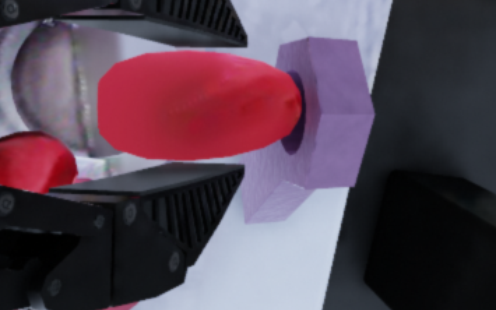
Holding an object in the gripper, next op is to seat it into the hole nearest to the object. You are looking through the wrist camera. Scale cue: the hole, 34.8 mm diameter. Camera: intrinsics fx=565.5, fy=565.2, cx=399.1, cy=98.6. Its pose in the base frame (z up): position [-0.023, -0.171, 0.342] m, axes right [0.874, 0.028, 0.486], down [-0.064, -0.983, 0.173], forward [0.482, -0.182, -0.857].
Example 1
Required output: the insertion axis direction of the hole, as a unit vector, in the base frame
[1.00, -0.08, 0.00]

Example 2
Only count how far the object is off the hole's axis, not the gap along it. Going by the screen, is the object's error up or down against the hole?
The error is up on the screen.

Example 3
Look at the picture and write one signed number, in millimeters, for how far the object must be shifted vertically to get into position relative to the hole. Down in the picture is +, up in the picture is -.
+3 mm

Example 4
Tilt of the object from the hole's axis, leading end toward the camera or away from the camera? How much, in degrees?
toward, 6°

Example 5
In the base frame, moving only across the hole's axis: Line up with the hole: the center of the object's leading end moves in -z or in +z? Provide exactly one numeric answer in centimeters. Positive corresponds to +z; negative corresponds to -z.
-1.4

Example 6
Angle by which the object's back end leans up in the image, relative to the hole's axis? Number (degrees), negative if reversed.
-1

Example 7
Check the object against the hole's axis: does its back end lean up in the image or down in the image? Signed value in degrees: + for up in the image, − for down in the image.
-1

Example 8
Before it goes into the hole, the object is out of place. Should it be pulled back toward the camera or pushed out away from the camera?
Pushed out

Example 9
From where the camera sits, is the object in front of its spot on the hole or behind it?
in front

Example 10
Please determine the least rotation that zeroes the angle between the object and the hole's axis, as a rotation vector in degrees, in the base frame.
[0, 5, -2]
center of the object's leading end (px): (299, 104)
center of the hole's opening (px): (290, 112)
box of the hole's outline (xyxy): [277, 69, 305, 155]
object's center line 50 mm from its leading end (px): (156, 105)
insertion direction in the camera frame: [0.87, 0.02, 0.50]
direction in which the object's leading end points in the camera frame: [0.91, 0.00, 0.41]
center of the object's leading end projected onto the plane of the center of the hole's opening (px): (303, 104)
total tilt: 6°
